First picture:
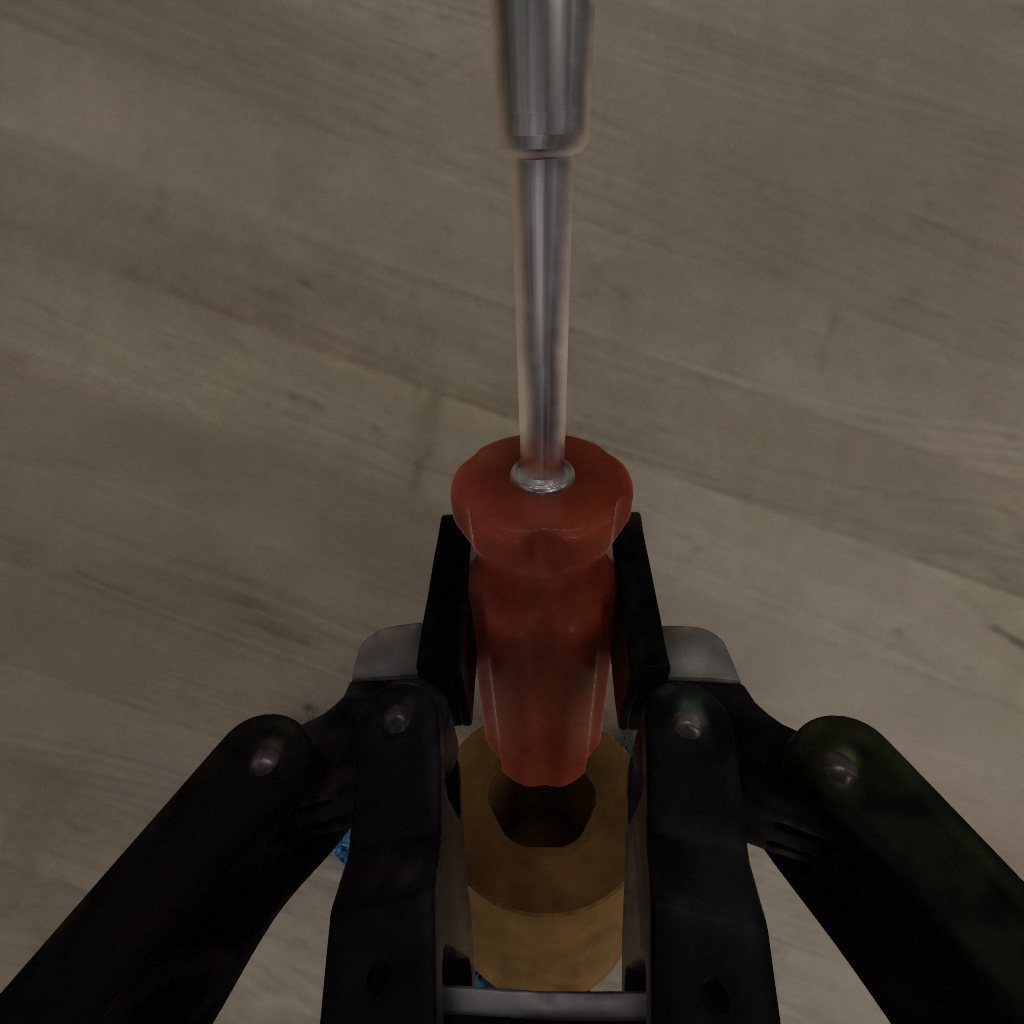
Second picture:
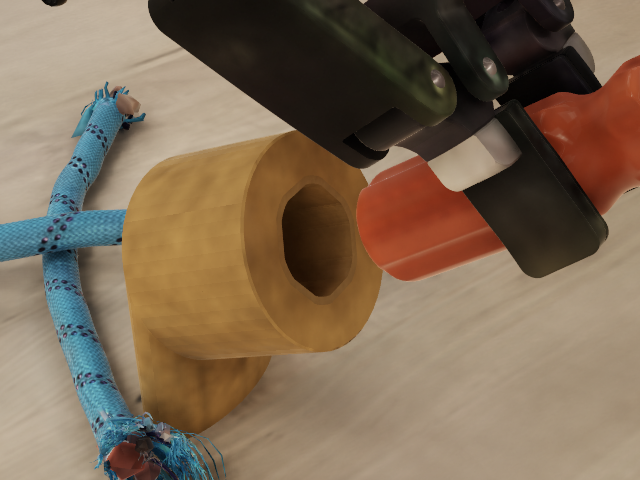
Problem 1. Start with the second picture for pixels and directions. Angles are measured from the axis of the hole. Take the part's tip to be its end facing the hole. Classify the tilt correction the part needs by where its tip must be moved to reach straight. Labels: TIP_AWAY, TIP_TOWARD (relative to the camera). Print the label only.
TIP_TOWARD

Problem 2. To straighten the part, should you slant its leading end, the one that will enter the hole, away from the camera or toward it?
toward

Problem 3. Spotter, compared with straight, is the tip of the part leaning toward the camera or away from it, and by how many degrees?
Away from the camera, 4°

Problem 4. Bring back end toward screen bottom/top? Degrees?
Toward screen bottom, 11°

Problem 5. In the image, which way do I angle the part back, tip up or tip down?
Tip up

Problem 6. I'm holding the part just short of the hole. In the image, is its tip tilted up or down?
Down
